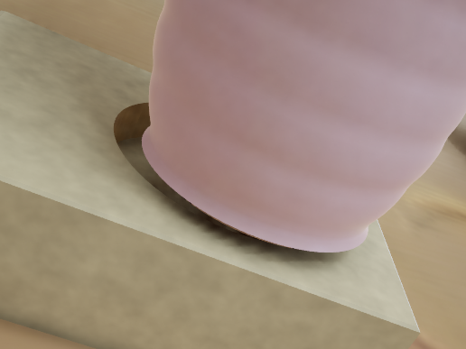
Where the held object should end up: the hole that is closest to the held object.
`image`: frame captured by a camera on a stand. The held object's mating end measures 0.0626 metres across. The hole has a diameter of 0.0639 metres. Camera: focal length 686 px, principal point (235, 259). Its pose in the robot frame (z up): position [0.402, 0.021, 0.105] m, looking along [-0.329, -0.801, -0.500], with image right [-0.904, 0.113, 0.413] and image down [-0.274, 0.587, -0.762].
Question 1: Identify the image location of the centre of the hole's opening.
(231, 167)
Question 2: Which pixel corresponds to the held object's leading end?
(255, 185)
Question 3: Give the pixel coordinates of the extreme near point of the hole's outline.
(203, 218)
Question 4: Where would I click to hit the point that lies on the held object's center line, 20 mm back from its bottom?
(289, 112)
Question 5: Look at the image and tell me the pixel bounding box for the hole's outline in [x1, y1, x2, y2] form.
[113, 102, 339, 245]
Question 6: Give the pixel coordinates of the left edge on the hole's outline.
(121, 111)
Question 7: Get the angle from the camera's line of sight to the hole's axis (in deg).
67
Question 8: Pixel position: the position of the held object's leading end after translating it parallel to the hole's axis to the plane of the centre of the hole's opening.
(250, 194)
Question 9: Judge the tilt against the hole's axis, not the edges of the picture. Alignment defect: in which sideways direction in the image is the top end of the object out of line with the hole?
Left
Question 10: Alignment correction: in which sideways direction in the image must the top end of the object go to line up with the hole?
Right
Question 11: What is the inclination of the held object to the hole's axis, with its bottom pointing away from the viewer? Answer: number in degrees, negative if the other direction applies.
-1
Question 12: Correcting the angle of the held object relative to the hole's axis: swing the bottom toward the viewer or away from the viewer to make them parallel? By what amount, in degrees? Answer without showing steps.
1 deg away
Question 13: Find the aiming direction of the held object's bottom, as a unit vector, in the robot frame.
[-0.04, 0.03, -1.00]
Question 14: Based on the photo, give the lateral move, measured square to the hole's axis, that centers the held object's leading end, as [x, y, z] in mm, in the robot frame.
[3.9, -11.1, 0.0]
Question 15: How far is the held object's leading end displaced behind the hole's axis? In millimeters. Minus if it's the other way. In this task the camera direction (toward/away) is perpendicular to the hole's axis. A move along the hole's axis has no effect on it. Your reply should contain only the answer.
-9.1
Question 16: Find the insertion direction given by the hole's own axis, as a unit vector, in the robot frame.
[0.00, 0.00, -1.00]
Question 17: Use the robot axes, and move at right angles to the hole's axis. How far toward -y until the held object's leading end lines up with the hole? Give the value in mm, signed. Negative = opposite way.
11.1
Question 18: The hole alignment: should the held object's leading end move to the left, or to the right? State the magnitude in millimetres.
7.3 mm left
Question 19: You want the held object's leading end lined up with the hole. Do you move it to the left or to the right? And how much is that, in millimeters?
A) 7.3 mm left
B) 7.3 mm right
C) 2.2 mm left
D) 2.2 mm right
A
